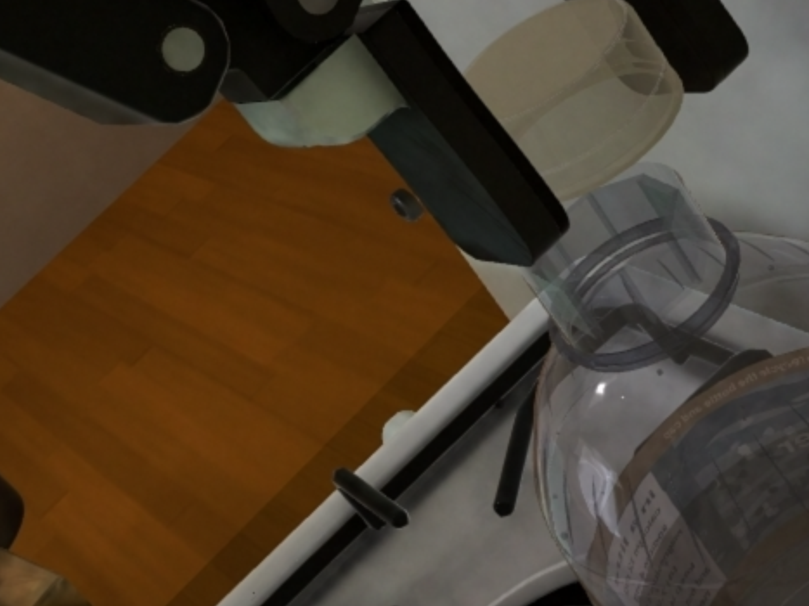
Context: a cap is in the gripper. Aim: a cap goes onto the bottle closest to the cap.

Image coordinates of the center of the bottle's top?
(603, 231)
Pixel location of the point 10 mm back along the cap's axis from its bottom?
(548, 77)
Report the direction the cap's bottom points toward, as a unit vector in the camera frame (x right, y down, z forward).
[0.56, 0.71, 0.42]
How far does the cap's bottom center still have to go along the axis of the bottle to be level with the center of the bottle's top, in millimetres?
13.8 mm
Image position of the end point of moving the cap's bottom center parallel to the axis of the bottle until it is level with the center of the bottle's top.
(634, 211)
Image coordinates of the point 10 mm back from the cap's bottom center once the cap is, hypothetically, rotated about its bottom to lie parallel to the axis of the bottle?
(549, 78)
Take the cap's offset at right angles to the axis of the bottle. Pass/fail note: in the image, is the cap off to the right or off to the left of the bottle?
Off to the right
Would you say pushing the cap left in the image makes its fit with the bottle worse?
No
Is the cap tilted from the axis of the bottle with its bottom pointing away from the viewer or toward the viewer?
Toward
